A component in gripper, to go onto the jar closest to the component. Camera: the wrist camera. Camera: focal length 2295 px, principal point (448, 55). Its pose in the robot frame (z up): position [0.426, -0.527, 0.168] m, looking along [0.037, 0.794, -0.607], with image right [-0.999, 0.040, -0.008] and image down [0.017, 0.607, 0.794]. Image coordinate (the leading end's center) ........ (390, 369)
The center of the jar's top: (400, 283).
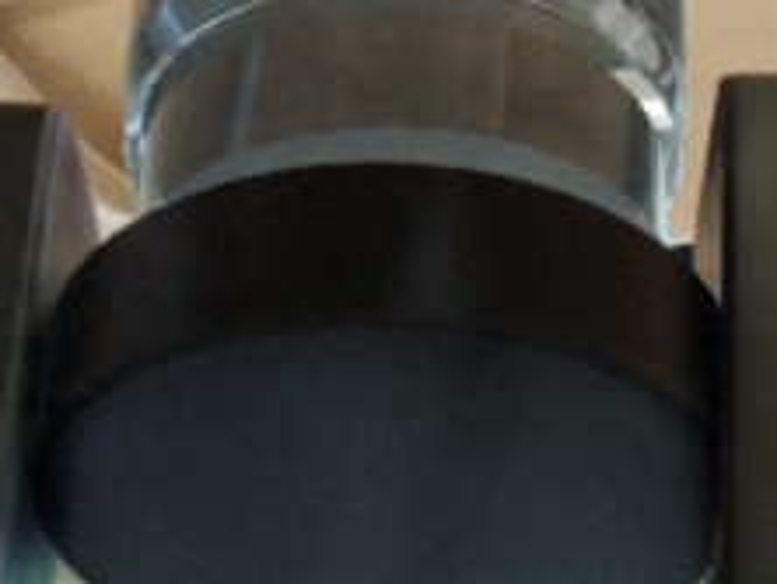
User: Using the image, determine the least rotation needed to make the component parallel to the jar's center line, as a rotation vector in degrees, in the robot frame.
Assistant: [-3, 0, 0]
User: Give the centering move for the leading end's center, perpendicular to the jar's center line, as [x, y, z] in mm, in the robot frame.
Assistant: [-0.3, 2.4, 0.0]
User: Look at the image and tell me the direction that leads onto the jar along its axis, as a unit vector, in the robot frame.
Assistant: [0.00, 0.00, -1.00]
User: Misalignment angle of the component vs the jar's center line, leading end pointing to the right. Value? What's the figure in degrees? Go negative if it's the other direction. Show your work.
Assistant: Leading end at (390, 369)
10 mm back along its center line: (385, 508)
If it were straight, that would be at (386, 513)
The difference has a component of 1.1 px to the left
At about 16.47 px/mm, that's 1.1 / 16.47 = 0.1 mm
Its tail end leans asin(0.1 / 10) = 1° that way, so its leading end points to the right
=> 1
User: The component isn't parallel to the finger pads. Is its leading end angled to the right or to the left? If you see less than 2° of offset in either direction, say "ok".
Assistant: ok
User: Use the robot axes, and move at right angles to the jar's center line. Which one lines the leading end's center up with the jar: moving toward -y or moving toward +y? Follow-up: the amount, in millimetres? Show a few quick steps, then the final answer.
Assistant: Move to the right ≈ 0.5 mm, along [-1.00, 0.07, 0.00]
Move away from the viewer ≈ 2.4 mm, along [0.07, 1.00, 0.00]
y: 0.5 × 0.07 + 2.4 × 1.0 = 2.4 mm
=> 2.4 mm +y
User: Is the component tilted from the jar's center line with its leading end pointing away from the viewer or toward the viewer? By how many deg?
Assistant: 3° away
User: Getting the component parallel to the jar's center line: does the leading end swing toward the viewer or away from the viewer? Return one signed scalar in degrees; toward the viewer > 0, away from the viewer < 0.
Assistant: 3
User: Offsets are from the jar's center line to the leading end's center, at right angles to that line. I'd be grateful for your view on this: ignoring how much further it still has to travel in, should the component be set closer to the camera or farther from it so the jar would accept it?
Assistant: farther
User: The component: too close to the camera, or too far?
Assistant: Too close
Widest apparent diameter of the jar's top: 539 px
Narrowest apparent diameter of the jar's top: 284 px
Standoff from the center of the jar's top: 7.8 mm
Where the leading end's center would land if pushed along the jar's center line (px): (393, 264)
